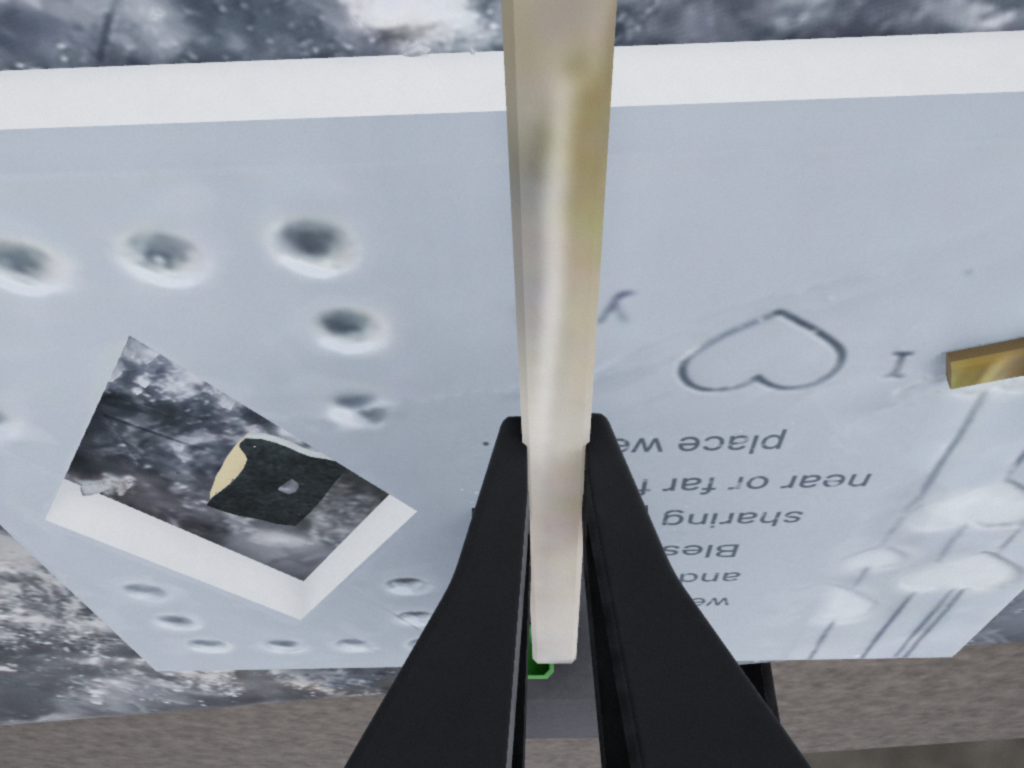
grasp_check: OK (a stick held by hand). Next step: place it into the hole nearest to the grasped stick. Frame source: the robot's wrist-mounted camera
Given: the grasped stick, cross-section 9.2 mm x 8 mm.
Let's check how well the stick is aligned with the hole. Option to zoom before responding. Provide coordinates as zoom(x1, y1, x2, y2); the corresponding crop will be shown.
zoom(460, 520, 650, 710)
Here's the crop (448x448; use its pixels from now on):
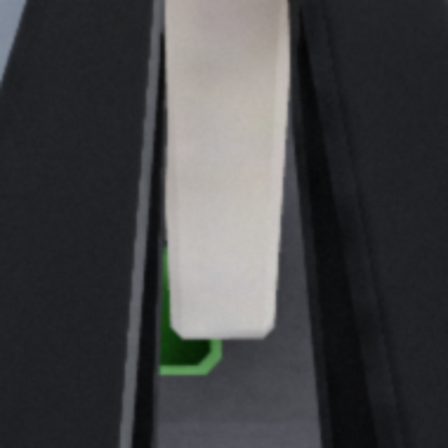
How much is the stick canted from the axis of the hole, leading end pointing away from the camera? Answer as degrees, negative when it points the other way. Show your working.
Leading end at (221, 294)
50 mm back along its center line: (223, 49)
If it were straight, that would be at (227, 55)
The difference has a component of 6.1 px farther from the camera
At about 12.71 px/mm, that's 6.1 / 12.71 = 0.5 mm
Its rear end leans asin(0.5 / 50) = 1° that way, so its leading end points closer to the camera
Answer: -1
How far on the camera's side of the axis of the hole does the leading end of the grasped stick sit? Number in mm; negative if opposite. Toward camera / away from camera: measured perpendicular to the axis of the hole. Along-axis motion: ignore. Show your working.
Leading end at (221, 294), hole at (147, 309)
Gap along the axis ≈ 12.3 mm
Pushed straight in, it lands at (221, 339)
Its miss has a component of 30.3 px closer to the camera
Scale that way ≈ 10.33 px/mm
Offset = 30.3 / 10.33 = 2.9 mm
Answer: 2.9
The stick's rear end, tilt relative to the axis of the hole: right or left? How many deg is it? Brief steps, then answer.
Leading end at (221, 294)
50 mm back along its center line: (223, 49)
If it were straight, that would be at (227, 55)
The difference has a component of 3.4 px left
At about 13.87 px/mm, that's 3.4 / 13.87 = 0.2 mm
Its rear end leans asin(0.2 / 50) = 0° that way
Answer: 0°
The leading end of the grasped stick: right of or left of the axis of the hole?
right
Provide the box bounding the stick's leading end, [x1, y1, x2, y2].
[171, 251, 274, 338]
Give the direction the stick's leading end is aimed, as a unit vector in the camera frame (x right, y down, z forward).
[0.03, 0.58, 0.81]
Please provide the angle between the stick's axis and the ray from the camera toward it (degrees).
20°
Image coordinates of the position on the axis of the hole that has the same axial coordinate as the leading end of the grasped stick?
(144, 264)
